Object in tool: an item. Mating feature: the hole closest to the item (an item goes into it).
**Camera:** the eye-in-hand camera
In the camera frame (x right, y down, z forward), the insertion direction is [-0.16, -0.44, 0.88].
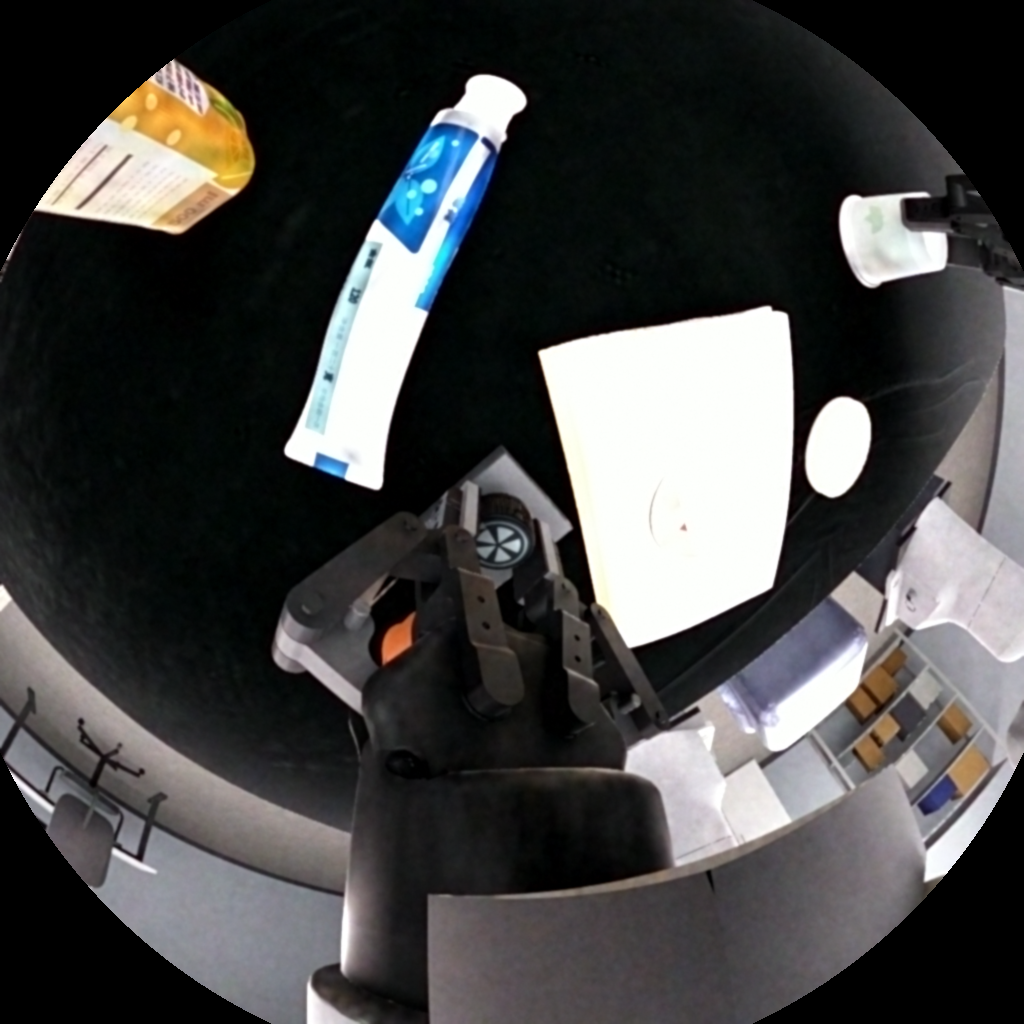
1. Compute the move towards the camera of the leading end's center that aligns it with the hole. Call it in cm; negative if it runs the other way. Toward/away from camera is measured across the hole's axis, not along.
-1.0

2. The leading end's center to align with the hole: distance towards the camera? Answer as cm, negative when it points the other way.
-1.0

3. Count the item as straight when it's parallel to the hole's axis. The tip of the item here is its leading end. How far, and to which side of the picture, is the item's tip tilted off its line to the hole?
8.7° to the right

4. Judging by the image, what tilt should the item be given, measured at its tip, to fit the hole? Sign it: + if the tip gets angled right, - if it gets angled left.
-8.7°

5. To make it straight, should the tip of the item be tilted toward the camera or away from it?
The tip should be tilted 7.1° away from the camera.

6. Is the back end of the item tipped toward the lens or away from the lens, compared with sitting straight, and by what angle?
Away from the lens, 7.1°
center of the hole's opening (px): [495, 525]
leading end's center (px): [497, 522]
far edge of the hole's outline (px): [504, 555]
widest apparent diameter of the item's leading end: 69 px
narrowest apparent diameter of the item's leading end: 56 px
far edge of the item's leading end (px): [505, 548]
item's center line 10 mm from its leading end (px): [497, 535]
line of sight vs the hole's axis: 29.0°
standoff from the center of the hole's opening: 1.5 cm
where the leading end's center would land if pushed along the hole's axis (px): [493, 507]
